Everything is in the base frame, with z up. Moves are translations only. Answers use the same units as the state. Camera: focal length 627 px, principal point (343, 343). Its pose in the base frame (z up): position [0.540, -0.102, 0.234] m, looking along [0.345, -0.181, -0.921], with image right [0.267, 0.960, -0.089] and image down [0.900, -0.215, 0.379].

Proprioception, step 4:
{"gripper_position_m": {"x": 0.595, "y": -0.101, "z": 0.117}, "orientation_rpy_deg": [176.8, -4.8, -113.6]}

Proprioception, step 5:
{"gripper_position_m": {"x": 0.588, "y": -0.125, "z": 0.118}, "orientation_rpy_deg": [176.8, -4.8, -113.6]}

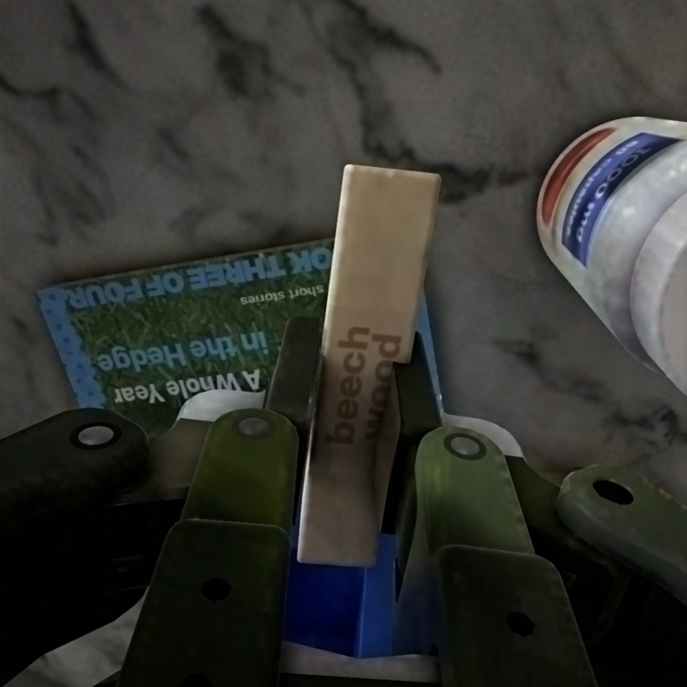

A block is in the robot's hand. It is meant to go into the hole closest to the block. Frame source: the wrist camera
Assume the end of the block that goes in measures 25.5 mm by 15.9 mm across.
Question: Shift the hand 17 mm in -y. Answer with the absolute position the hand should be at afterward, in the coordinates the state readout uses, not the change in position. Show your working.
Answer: Now at {"x": 0.588, "y": -0.125, "z": 0.118}
Move by {"x": 0.000, "y": -0.017, "z": 0.000}
x: 0.588 + 0.000 = 0.588
y: -0.125 - 0.017 = -0.142
z: 0.118 + 0.000 = 0.118
Final answer: {"x": 0.588, "y": -0.142, "z": 0.118}
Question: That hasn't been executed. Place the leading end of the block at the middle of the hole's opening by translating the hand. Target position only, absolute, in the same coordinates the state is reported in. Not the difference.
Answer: {"x": 0.600, "y": -0.131, "z": 0.124}
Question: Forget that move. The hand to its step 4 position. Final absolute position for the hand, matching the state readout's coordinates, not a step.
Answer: {"x": 0.595, "y": -0.101, "z": 0.117}
